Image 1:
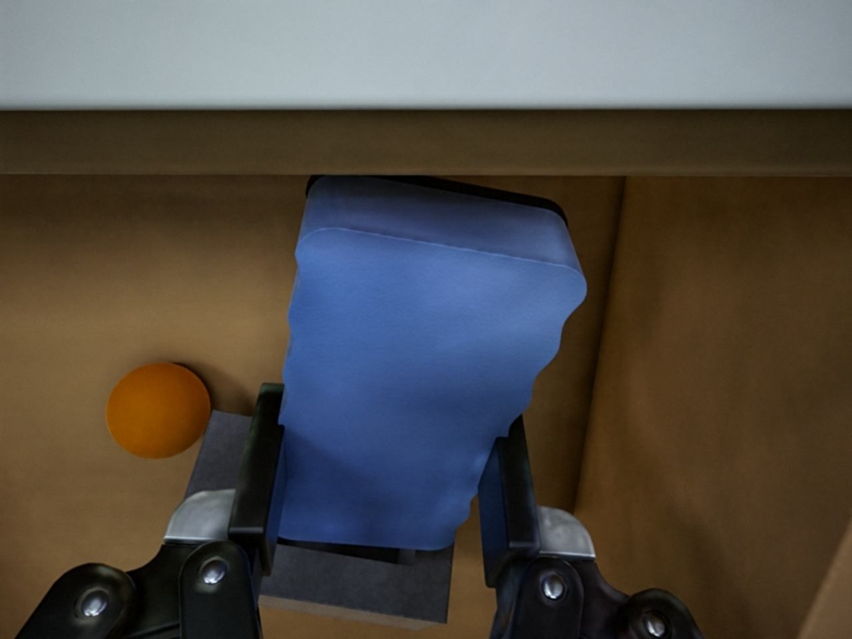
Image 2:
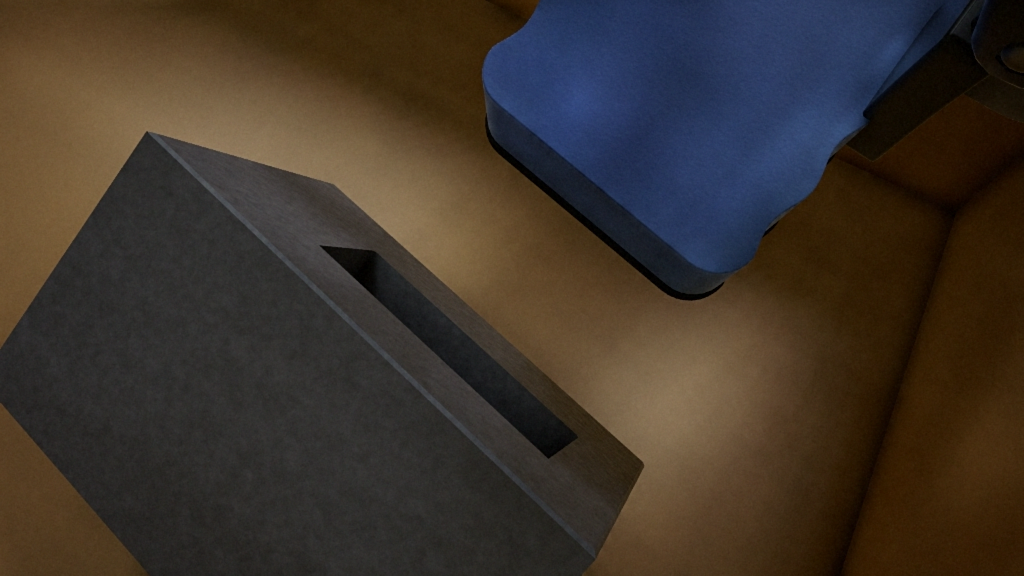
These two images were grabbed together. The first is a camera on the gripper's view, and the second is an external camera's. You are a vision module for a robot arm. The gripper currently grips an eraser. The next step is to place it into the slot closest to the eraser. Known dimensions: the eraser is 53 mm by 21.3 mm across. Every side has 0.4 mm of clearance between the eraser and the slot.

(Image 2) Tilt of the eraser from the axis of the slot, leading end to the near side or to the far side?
Near side

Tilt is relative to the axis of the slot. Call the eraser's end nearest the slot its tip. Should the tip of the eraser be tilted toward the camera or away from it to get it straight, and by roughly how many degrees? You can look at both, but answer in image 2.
Away from the camera, 17°

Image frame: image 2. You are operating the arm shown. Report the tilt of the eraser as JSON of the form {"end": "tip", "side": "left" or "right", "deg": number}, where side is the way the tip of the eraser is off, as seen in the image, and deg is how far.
{"end": "tip", "side": "left", "deg": 3}

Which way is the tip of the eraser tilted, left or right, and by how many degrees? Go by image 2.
Left, 3 degrees

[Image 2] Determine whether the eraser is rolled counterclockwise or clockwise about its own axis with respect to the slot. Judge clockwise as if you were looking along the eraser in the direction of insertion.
Counterclockwise

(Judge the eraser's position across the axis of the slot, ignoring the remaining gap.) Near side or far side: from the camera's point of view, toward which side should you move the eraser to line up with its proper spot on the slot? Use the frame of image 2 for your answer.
Far side

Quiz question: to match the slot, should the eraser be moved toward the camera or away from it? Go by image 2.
Away from it

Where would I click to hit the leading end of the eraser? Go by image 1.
(362, 511)

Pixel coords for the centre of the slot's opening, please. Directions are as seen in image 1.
(343, 520)

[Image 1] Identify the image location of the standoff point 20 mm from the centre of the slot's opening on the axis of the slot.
(349, 508)

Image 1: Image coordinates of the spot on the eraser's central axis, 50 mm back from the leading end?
(393, 407)

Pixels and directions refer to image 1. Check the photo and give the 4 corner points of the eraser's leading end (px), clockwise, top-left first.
(288, 473), (437, 487), (440, 552), (277, 540)

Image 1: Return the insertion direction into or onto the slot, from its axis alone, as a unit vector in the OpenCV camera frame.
[-0.21, 0.48, 0.85]

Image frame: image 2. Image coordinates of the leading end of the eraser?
(582, 204)

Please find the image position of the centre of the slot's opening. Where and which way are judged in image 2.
(452, 343)

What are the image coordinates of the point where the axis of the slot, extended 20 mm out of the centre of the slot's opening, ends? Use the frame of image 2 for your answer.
(522, 255)

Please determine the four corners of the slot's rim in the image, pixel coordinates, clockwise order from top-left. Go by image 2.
(316, 242), (374, 250), (578, 436), (551, 461)

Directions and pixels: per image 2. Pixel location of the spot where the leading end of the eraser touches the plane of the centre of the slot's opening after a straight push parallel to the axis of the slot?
(459, 357)

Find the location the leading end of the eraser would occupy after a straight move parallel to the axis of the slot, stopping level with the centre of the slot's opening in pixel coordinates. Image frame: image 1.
(351, 532)

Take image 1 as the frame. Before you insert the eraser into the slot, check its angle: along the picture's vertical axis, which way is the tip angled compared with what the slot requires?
Down
